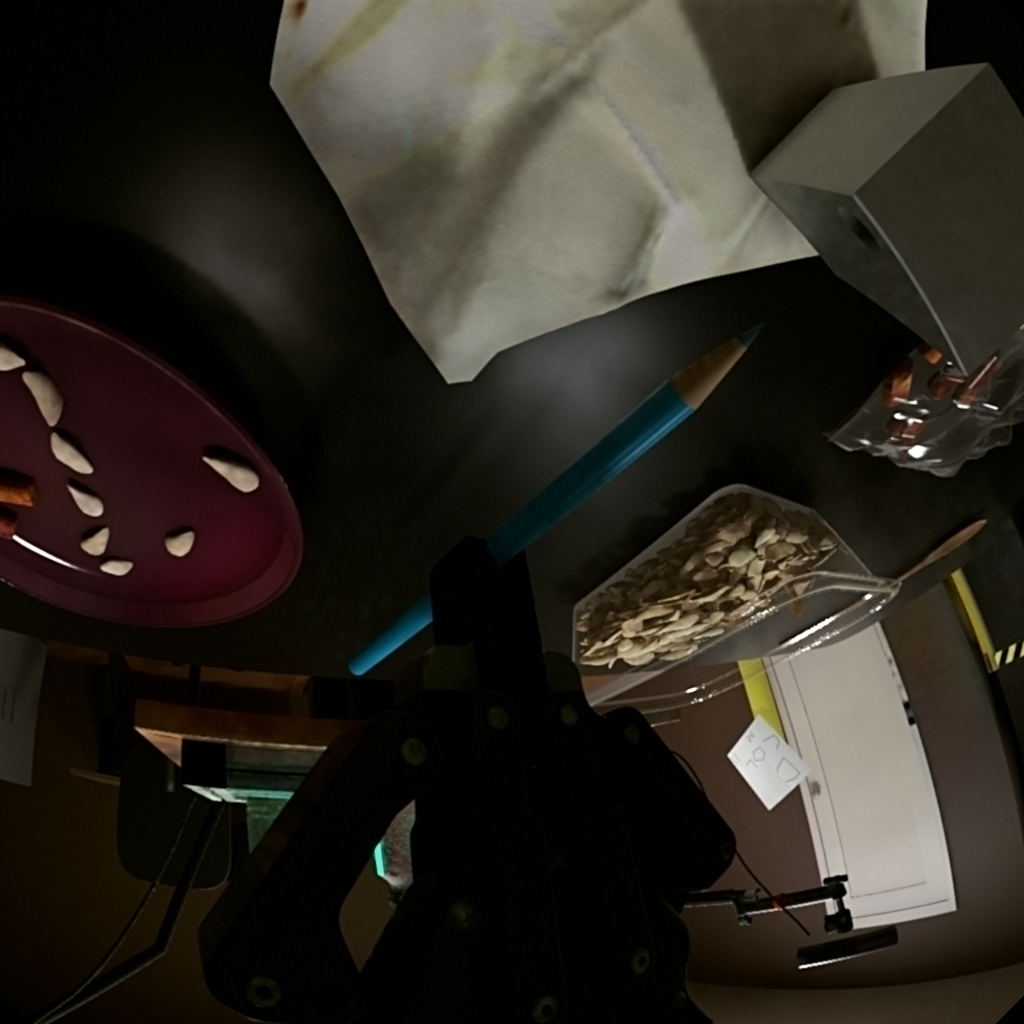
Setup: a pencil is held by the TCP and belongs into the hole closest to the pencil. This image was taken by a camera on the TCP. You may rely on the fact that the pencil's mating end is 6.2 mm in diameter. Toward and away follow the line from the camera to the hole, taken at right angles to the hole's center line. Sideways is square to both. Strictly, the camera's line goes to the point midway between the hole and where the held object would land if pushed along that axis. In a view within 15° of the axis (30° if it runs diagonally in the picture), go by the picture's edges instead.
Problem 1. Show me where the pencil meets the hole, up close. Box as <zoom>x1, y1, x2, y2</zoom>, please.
<zoom>650, 140, 970, 460</zoom>
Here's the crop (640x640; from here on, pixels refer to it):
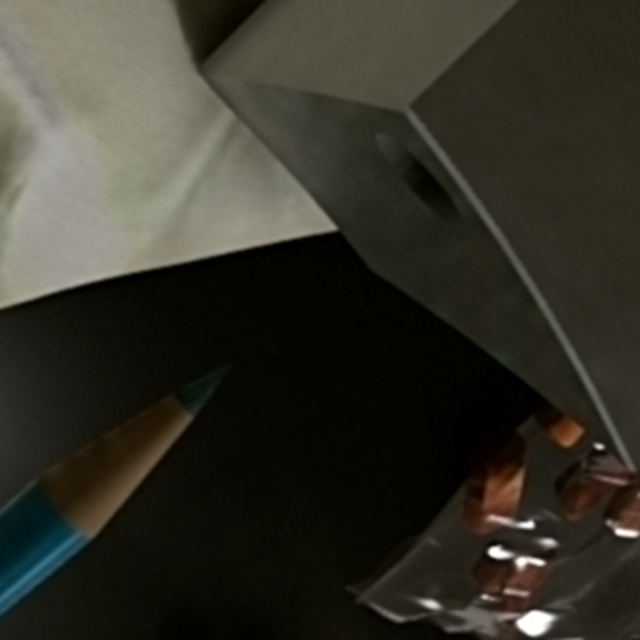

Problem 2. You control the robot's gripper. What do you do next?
Shift the pencil 1.6 mm towards the camera. Then push it straight in.
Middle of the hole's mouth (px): x=420, y=180
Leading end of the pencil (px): x=234, y=361
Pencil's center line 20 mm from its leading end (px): x=66, y=506
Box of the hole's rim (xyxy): [375, 133, 463, 228]
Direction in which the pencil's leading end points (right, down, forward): [0.58, -0.52, -0.62]
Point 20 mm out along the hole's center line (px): x=254, y=336
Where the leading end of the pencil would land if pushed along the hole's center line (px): x=420, y=187
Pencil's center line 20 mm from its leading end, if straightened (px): x=71, y=510
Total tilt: 2 degrees
